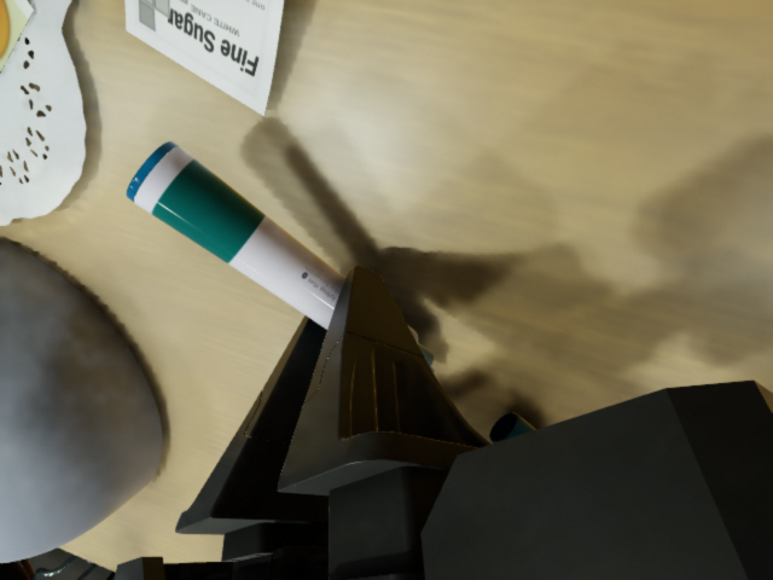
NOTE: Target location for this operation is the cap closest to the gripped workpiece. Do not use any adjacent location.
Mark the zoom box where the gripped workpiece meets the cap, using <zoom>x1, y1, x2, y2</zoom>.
<zoom>410, 330, 560, 480</zoom>
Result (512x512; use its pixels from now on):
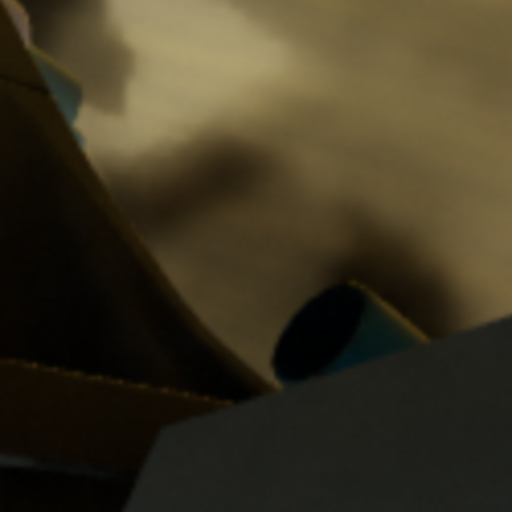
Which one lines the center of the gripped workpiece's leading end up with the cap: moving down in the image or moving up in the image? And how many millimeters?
up, 3.5 mm
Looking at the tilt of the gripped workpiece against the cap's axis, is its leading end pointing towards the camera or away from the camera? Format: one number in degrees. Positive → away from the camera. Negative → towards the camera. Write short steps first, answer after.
If it were straight, the gripped workpiece would be seen about 73° from end-on
It's seen about 59° from end-on
Its back end leans 73 - 59 = 14° towards the camera, so its leading end points away from the camera
Final answer: 14
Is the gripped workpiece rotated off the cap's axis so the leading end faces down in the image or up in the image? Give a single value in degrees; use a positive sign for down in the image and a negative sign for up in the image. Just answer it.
-6
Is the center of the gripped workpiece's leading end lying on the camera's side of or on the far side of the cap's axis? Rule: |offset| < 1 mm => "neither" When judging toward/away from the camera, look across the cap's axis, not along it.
far side
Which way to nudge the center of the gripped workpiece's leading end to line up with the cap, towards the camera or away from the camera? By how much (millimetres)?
towards, 5.5 mm
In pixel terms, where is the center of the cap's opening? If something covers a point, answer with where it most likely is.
(318, 333)
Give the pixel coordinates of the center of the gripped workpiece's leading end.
(80, 152)
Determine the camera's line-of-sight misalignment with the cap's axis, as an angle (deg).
62°
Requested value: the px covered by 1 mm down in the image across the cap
9.7
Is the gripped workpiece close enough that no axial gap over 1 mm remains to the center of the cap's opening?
no
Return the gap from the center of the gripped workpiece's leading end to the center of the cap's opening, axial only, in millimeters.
30.0 mm
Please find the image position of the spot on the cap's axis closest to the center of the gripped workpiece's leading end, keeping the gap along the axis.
(115, 138)
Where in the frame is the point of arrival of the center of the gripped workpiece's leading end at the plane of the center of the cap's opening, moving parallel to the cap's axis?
(277, 340)
